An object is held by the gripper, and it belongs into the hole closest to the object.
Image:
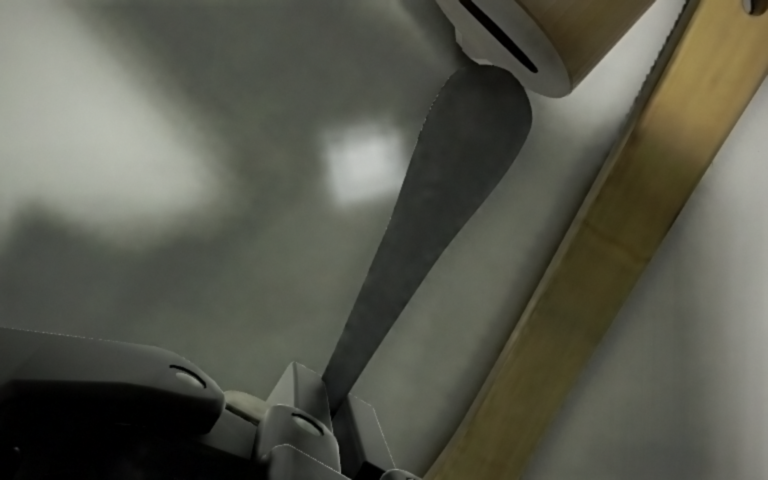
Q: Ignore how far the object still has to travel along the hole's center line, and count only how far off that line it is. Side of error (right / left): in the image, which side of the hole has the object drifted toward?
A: Right

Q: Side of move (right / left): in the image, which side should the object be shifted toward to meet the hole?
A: Left

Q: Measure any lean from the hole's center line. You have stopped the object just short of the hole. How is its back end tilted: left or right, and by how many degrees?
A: Right, 12°

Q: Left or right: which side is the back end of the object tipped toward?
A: Right

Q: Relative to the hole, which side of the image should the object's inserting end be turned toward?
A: Right

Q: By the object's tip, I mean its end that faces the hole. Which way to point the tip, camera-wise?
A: Toward the camera.
